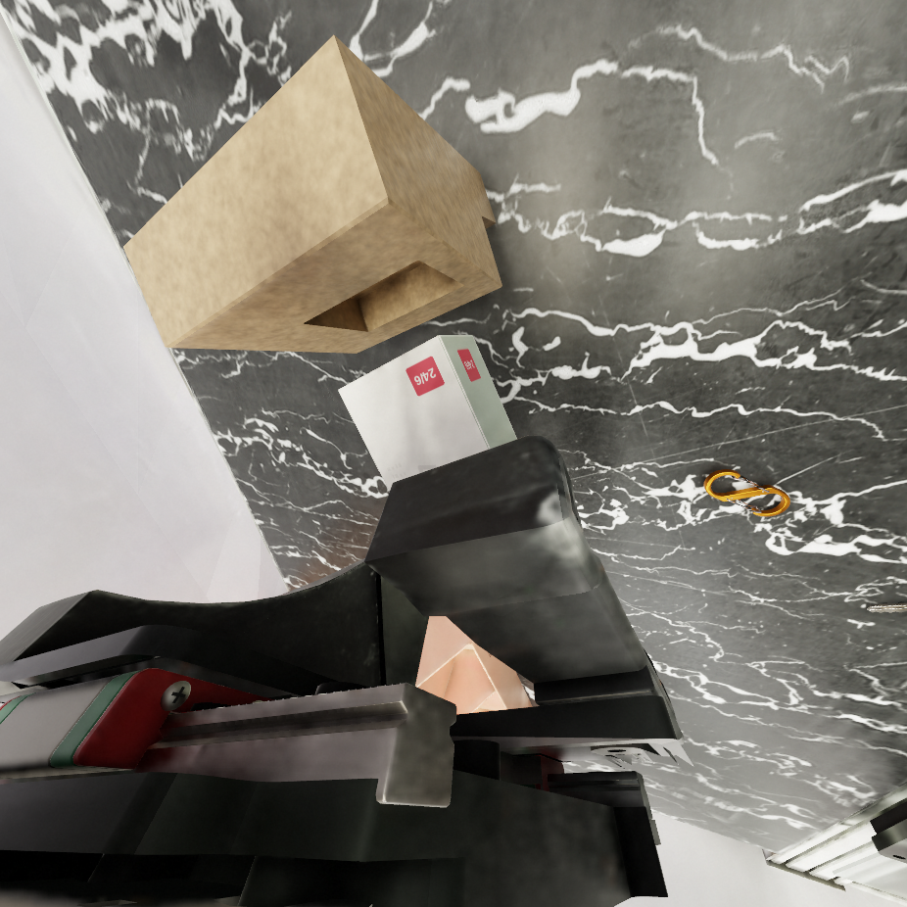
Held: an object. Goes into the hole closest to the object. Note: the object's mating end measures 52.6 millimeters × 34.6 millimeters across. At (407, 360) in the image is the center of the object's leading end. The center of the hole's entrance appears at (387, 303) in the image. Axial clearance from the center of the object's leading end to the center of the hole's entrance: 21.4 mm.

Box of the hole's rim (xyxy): [302, 259, 464, 331]
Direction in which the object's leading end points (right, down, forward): [-0.40, -0.90, -0.14]
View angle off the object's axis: 81°
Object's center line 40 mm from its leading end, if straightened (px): (437, 447)
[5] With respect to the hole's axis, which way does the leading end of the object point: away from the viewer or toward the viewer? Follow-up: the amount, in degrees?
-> Toward, 1°
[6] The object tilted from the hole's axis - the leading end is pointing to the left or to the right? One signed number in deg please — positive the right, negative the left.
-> -7
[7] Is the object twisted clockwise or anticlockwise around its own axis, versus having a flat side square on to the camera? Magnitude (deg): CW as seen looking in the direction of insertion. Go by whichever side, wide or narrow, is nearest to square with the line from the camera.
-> Anticlockwise, 31°
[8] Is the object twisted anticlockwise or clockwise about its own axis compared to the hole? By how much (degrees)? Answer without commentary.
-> 0°
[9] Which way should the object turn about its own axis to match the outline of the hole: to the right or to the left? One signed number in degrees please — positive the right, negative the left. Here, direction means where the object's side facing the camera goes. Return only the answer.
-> 0
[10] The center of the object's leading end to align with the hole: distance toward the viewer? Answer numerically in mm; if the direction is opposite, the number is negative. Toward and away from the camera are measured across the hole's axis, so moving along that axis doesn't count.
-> 10.8
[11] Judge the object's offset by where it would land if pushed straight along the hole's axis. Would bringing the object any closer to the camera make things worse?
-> No
